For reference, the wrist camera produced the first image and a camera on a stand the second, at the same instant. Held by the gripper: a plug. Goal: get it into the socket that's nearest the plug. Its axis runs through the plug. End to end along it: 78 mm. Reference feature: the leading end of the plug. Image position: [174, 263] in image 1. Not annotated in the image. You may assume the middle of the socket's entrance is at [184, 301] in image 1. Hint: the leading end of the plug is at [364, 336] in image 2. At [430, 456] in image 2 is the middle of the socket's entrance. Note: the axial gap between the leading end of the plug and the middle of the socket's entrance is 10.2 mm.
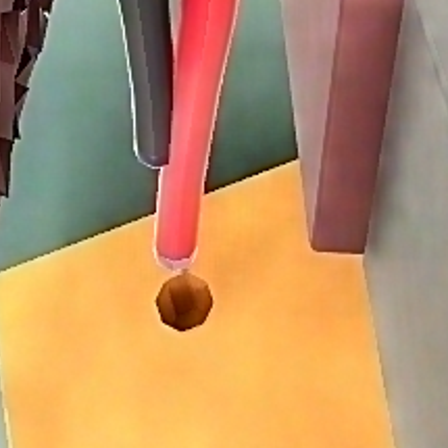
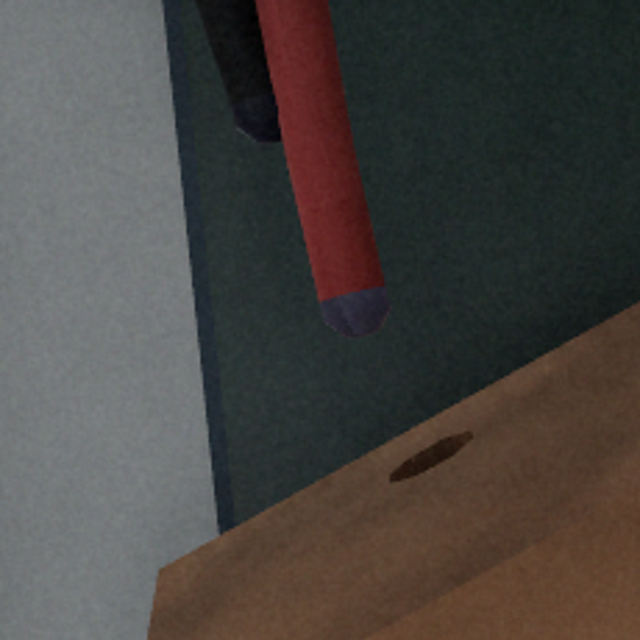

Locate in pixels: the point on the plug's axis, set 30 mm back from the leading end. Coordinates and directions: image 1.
[182, 55]
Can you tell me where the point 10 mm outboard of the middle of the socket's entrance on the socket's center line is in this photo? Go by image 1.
[172, 262]
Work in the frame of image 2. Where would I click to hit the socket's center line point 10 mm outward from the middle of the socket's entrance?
[363, 340]
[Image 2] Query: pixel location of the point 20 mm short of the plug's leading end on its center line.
[289, 63]
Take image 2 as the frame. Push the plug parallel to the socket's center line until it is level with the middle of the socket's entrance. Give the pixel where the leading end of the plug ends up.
[433, 456]
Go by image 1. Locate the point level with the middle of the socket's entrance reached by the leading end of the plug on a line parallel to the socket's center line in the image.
[186, 303]
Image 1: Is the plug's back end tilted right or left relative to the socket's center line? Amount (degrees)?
right, 15°
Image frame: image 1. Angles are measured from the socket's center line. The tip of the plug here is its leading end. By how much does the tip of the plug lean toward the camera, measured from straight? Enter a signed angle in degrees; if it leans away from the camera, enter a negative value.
14°
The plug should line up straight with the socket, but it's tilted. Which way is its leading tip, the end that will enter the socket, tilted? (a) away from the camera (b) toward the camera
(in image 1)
b
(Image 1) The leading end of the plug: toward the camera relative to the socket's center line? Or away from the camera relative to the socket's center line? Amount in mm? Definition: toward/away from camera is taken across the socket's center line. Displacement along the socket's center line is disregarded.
toward, 0.3 mm
